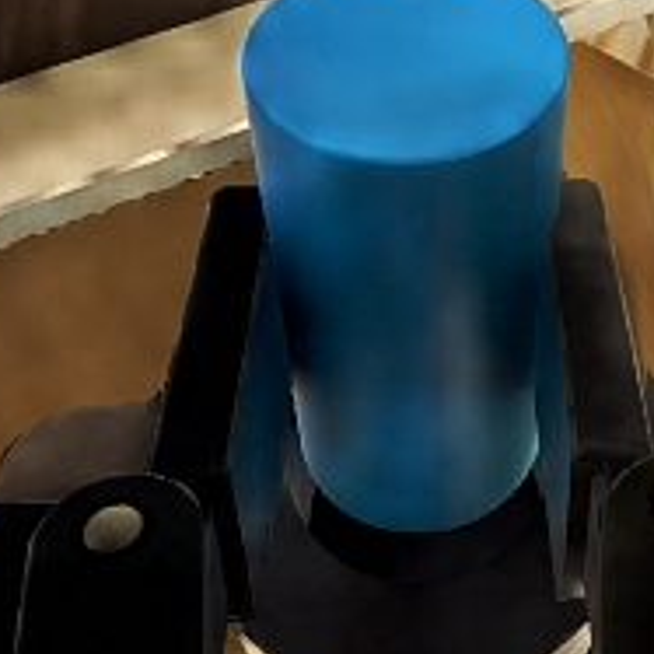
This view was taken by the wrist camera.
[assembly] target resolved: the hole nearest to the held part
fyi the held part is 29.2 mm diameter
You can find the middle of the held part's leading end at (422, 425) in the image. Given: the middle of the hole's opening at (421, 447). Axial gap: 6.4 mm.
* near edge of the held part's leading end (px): (432, 534)
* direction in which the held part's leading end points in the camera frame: [-0.06, 0.74, 0.67]
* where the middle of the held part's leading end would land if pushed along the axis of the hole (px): (424, 445)

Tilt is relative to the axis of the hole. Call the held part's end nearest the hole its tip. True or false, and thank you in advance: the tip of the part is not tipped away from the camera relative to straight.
True

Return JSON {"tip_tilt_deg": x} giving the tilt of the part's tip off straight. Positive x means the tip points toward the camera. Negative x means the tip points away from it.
{"tip_tilt_deg": 10.8}

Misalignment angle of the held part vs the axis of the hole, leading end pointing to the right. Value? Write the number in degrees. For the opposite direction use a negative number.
-1.2

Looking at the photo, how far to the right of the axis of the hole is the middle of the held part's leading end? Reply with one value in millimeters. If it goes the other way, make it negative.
0
